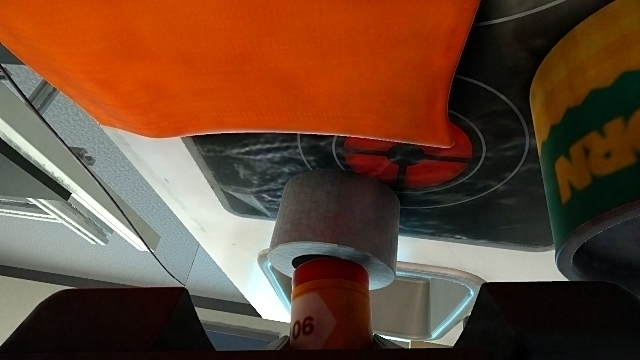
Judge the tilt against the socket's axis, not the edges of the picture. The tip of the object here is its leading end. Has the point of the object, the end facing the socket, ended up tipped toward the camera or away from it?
Away from it

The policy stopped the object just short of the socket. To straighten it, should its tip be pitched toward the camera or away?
Its tip should be pitched toward the camera.

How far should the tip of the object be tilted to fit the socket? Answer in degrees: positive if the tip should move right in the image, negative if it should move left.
+9°

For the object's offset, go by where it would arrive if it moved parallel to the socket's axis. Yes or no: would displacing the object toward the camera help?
No
